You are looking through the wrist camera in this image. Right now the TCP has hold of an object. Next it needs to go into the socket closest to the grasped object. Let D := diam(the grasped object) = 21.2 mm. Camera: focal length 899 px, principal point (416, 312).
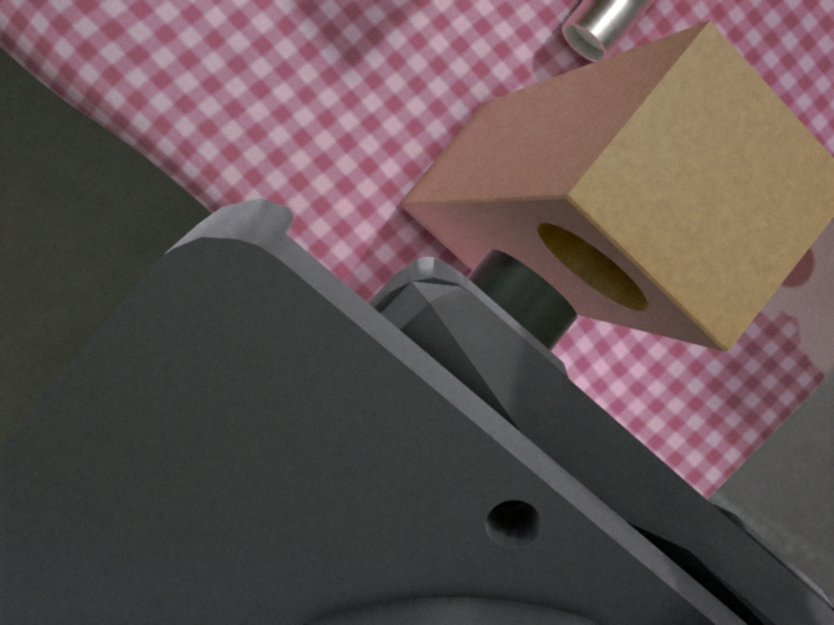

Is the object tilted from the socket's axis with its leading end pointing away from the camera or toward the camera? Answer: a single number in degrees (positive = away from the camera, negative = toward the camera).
0
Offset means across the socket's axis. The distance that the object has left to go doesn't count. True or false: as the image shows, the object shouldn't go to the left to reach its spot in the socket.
True
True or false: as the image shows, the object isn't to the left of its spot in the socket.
False
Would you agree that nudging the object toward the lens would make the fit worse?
Yes
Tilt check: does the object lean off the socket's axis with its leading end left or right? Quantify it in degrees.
0°
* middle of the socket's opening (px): (591, 267)
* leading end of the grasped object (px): (532, 284)
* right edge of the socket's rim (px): (646, 310)
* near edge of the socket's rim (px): (604, 254)
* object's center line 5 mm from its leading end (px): (516, 304)
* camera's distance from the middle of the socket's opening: 17.7 cm
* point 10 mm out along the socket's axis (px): (559, 307)
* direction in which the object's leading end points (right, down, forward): [0.63, -0.77, 0.09]
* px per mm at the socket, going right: 5.2
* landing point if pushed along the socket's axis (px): (565, 243)
